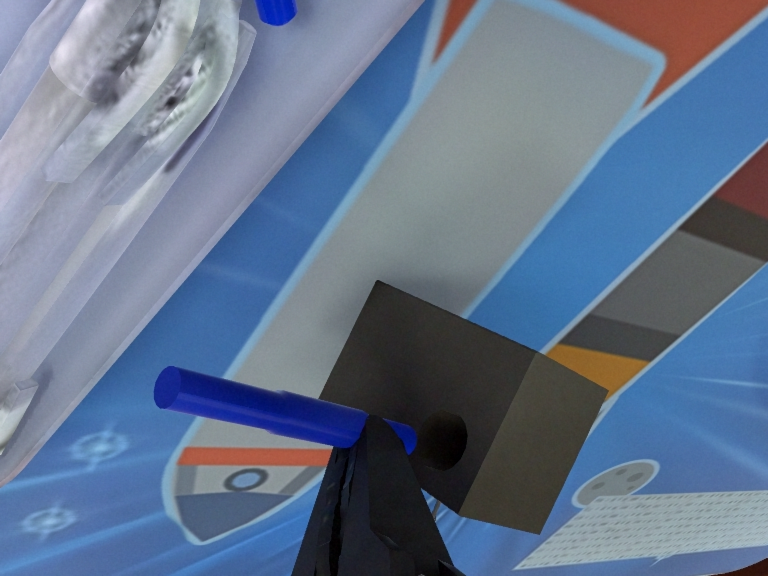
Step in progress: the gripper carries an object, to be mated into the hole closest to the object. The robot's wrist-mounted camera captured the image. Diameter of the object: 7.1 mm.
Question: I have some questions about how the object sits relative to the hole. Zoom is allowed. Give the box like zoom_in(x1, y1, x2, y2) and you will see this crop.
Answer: zoom_in(310, 320, 520, 530)
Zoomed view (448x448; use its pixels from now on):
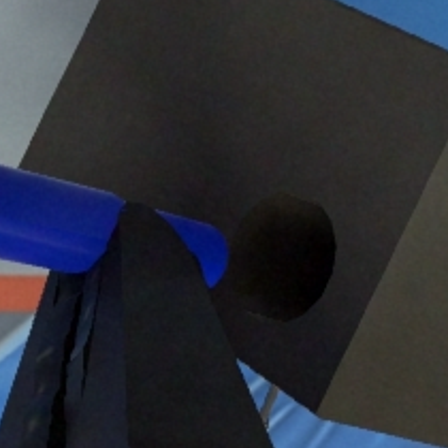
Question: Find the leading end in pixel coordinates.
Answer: (208, 258)
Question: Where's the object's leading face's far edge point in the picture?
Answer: (183, 250)
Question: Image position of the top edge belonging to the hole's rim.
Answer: (300, 191)
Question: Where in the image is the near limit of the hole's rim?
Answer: (332, 273)
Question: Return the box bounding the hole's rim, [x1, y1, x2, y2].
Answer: [228, 191, 336, 323]
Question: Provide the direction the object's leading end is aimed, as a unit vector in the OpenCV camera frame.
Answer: [0.63, 0.28, 0.73]
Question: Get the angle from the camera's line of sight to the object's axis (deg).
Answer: 38
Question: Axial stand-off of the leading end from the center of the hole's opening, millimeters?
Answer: 10.3 mm
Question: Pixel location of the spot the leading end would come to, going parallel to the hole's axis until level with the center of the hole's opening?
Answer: (276, 280)
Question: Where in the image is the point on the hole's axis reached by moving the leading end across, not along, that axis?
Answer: (213, 233)
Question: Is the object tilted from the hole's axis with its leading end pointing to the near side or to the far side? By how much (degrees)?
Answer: 3° to the far side
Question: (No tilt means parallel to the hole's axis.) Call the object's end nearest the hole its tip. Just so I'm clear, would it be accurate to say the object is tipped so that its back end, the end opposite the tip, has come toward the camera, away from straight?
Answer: Yes
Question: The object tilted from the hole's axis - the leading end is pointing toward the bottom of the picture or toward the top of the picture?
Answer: Up
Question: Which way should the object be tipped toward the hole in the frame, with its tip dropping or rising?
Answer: dropping
